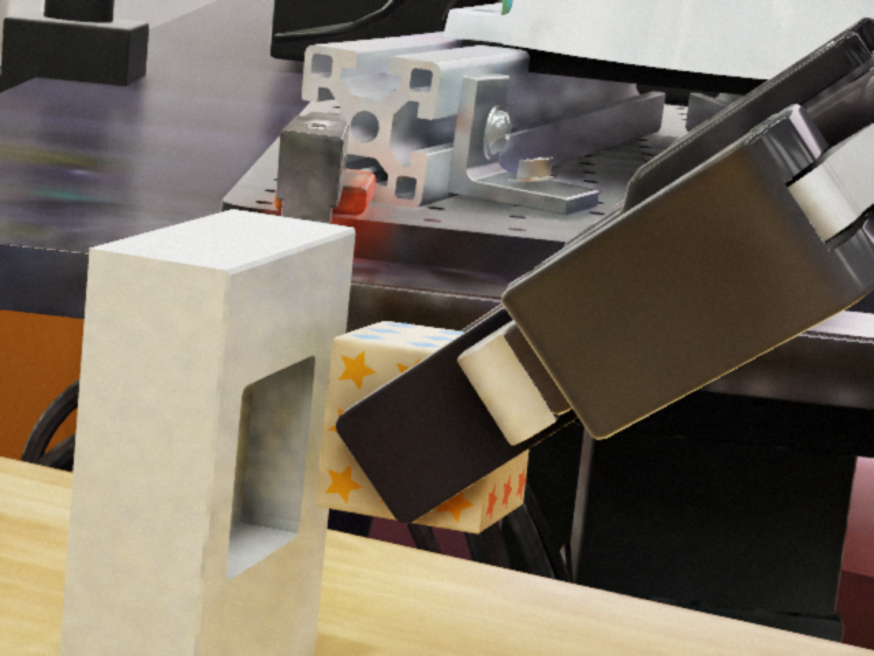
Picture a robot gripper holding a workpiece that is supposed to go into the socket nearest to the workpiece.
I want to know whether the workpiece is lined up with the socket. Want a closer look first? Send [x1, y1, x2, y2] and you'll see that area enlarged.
[40, 126, 570, 656]
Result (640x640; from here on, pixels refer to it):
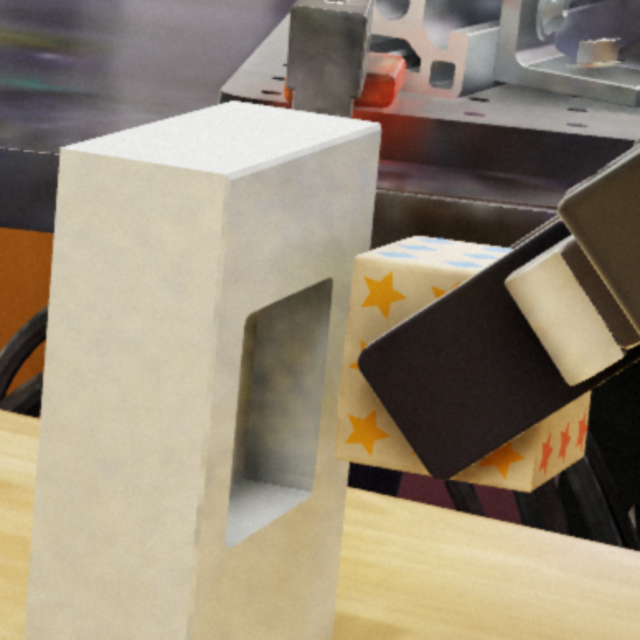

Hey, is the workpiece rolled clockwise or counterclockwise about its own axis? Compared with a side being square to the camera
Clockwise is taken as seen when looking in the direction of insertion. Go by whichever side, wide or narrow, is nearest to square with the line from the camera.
counterclockwise

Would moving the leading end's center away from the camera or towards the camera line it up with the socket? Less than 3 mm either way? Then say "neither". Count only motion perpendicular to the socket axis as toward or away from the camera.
towards

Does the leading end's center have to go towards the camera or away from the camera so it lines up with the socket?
towards

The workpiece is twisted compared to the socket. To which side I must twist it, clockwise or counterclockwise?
Counterclockwise

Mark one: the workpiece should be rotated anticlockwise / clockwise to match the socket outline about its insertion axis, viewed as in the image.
anticlockwise

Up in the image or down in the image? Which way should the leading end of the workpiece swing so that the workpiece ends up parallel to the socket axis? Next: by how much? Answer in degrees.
1.1° up

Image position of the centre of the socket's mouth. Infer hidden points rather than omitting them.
(280, 409)

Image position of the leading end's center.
(371, 343)

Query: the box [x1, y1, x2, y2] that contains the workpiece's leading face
[326, 233, 413, 460]

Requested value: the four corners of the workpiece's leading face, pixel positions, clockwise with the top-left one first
(346, 253), (413, 233), (394, 426), (326, 460)

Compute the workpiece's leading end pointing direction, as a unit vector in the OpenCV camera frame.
[-0.95, -0.14, 0.28]

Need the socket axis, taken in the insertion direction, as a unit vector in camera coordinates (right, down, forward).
[-0.95, -0.15, 0.28]

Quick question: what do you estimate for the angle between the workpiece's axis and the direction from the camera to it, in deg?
71.9

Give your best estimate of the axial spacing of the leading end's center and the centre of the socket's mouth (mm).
6.3

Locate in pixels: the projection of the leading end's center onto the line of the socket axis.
(322, 416)

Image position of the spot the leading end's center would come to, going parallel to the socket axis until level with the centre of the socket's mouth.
(331, 336)
